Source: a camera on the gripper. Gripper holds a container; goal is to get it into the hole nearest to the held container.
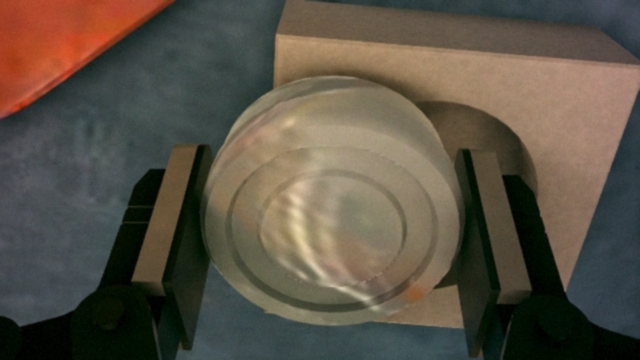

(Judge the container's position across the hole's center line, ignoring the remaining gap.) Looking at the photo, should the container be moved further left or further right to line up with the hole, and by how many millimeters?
Further right, 21 mm
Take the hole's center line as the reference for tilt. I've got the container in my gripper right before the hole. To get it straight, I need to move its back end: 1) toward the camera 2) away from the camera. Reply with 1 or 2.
1
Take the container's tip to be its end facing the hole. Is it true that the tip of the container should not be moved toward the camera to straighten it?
Yes
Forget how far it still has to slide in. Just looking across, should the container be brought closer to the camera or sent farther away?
farther away
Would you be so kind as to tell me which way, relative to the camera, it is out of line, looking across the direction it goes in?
Toward the camera
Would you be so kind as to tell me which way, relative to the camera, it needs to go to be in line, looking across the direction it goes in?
Away from the camera
